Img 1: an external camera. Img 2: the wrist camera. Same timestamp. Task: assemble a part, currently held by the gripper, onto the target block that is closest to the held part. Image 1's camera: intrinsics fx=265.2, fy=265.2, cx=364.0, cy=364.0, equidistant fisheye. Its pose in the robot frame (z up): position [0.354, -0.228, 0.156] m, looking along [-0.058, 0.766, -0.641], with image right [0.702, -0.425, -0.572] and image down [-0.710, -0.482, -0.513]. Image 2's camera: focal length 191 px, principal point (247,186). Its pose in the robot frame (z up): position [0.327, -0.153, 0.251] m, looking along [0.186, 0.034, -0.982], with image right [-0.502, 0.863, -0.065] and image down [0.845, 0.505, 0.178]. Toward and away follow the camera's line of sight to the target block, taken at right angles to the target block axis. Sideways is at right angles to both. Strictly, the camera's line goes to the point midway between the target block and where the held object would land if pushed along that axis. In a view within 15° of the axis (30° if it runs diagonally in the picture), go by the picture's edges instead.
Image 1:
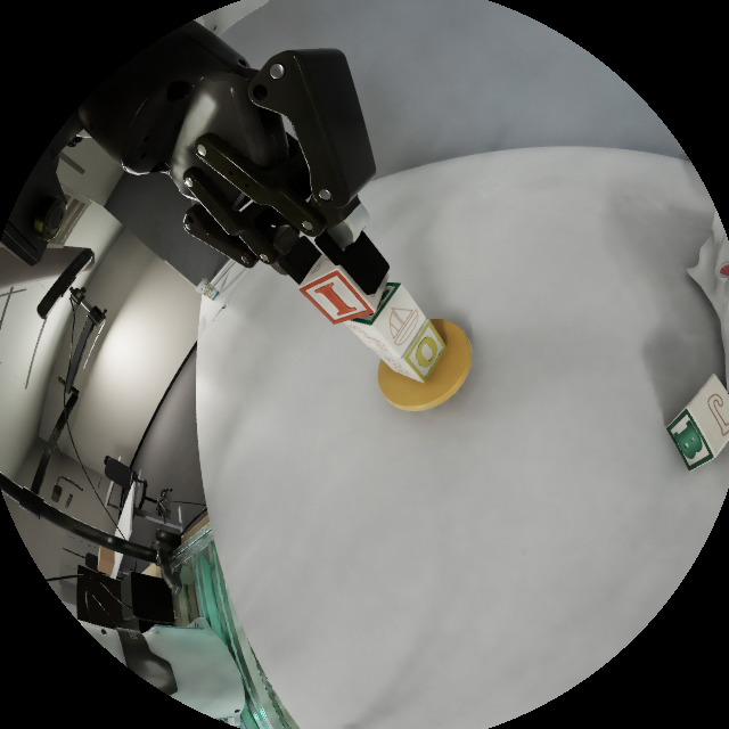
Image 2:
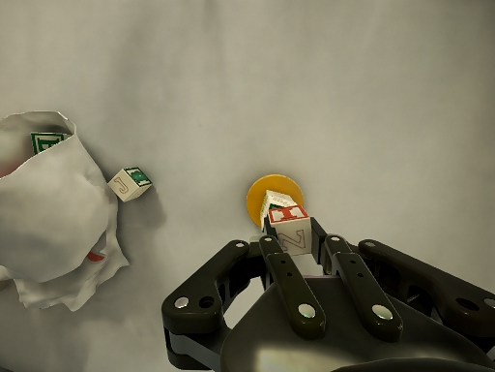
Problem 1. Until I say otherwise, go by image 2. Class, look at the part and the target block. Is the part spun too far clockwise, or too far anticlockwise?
anticlockwise

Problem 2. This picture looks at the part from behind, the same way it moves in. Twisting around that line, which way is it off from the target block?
Counterclockwise.

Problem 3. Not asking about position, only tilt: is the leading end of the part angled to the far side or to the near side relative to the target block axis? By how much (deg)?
Near side, 3 degrees

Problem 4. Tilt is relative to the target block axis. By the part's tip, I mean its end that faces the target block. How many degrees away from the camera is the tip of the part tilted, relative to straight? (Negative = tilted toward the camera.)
-3°

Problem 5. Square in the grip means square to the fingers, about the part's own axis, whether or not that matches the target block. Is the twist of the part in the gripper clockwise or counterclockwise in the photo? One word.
counterclockwise

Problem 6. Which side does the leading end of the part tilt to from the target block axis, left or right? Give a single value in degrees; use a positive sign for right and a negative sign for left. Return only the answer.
-1

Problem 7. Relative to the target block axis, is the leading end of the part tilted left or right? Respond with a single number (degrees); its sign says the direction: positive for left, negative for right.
1
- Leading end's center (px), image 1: (362,300)
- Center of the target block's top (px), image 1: (369,300)
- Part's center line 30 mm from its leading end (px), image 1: (327,260)
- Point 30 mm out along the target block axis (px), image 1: (334,262)
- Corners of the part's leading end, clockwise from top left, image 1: (351,289), (390,275), (376,313), (333,325)
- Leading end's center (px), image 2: (286,222)
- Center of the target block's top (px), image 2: (281,221)
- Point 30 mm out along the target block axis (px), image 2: (285,236)
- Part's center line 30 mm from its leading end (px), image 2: (292,238)
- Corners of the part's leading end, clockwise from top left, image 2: (267,209), (300,204), (304,235), (272,239)
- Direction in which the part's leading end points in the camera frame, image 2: [0.03, -0.23, 0.97]
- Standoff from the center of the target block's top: 1.3 mm
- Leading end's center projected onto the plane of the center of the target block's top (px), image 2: (285,221)
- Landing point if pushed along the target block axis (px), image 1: (363,301)

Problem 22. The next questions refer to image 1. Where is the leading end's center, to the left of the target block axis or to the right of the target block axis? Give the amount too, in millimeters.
Left, 2.7 mm

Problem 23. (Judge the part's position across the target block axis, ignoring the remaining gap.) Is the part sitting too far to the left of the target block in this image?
Yes
